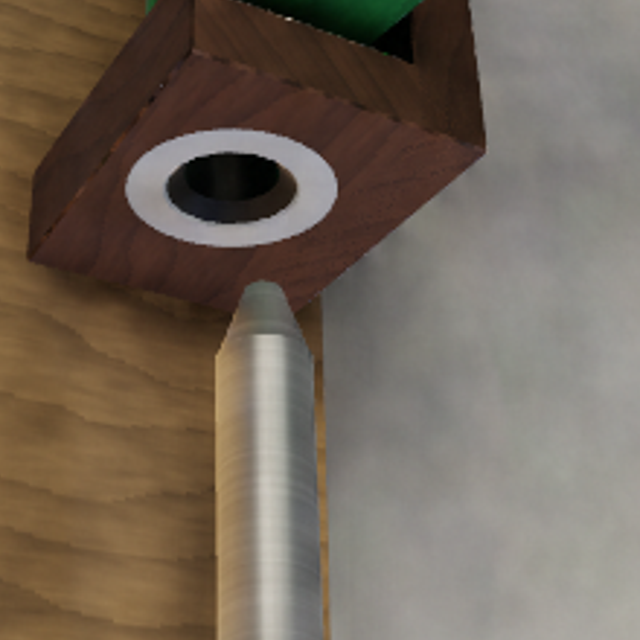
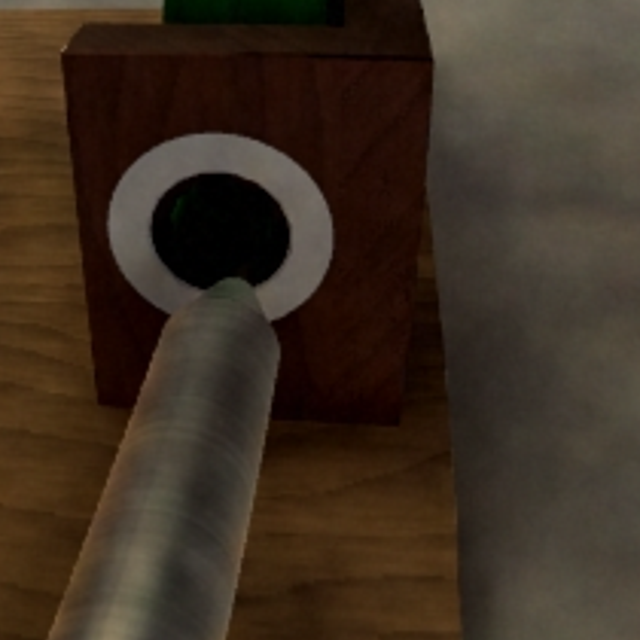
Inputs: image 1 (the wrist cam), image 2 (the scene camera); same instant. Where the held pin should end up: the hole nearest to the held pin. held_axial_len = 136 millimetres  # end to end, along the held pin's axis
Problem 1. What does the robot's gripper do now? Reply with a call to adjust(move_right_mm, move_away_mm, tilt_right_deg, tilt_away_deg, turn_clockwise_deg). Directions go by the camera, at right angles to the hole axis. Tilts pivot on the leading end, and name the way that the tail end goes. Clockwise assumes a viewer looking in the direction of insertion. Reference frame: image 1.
adjust(-3.0, 0.0, -1, 4, 0)
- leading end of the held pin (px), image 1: (262, 289)
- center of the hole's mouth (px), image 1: (231, 189)
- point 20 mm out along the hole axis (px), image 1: (231, 369)
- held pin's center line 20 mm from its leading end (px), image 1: (267, 477)
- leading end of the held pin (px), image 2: (233, 295)
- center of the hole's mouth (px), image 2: (219, 235)
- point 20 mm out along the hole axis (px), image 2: (186, 373)
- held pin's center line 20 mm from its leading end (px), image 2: (191, 454)
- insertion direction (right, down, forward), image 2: [0.20, -0.48, 0.85]
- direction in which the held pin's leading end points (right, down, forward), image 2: [0.23, -0.42, 0.88]
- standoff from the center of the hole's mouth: 11 mm
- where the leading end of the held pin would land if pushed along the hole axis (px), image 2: (247, 223)
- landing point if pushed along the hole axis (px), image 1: (261, 189)

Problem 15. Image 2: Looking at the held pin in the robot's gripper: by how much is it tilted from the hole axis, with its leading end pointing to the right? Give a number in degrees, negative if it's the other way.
+2

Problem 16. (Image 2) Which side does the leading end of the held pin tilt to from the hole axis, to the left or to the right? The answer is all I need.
right
